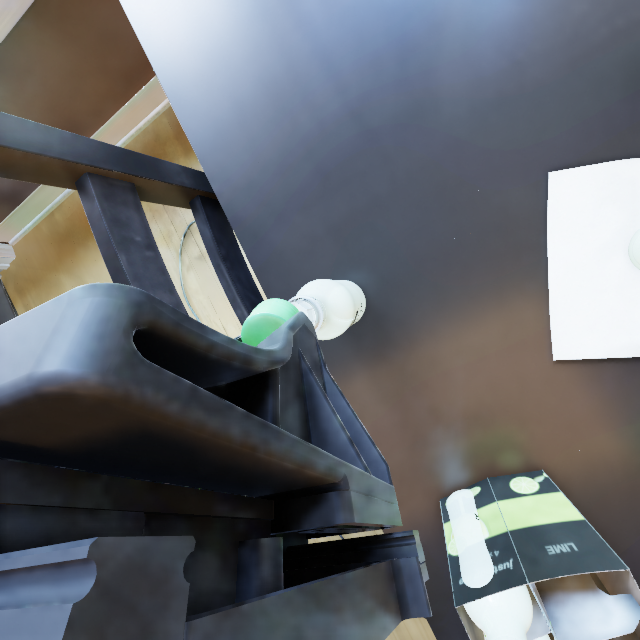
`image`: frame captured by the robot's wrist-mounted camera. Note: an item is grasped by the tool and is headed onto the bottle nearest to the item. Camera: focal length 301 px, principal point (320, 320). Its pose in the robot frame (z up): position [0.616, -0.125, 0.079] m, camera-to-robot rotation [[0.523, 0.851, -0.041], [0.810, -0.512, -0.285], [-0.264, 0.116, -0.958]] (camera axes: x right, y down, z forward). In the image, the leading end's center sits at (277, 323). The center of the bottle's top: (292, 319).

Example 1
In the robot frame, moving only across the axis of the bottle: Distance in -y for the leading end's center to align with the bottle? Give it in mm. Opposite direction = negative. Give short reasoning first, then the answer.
Move down in the image ≈ 0.4 mm, along [0.97, -0.25, 0.00]
Move away from the camera ≈ 2.2 mm, along [-0.25, -0.97, 0.00]
y: 0.4 × -0.25 + 2.2 × -0.97 = -2.2 mm
Answer: 2.2

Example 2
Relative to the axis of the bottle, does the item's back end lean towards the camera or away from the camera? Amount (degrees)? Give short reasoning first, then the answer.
Leading end at (277, 323)
10 mm back along its center line: (272, 332)
If it were straight, that would be at (269, 326)
The difference has a component of 0.6 px towards the camera
At about 2.02 px/mm, that's 0.6 / 2.02 = 0.3 mm
Its back end leans asin(0.3 / 10) = 2° that way, so its leading end points away from the camera
Answer: 2° towards

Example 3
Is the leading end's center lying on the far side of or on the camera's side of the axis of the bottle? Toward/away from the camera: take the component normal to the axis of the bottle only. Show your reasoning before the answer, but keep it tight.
Leading end at (277, 323), bottle at (292, 319)
Gap along the axis ≈ 25.2 mm
Pushed straight on, it lands at (295, 317)
Its miss has a component of 3.7 px towards the camera
Scale that way ≈ 1.66 px/mm
Offset = 3.7 / 1.66 = 2.2 mm
Answer: Camera's side

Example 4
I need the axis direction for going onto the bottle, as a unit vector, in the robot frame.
[0.00, 0.00, -1.00]

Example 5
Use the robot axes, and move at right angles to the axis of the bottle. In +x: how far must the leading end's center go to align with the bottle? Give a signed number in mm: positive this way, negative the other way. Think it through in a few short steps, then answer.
Move down in the image ≈ 0.4 mm, along [0.97, -0.25, 0.00]
Move away from the camera ≈ 2.2 mm, along [-0.25, -0.97, 0.00]
x: 0.4 × 0.97 + 2.2 × -0.25 = -0.2 mm
Answer: -0.2

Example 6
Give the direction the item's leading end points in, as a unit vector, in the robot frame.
[-0.31, 0.05, -0.95]

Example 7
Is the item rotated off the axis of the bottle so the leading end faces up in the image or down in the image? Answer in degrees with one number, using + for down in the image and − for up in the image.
-18
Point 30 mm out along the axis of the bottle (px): (269, 326)
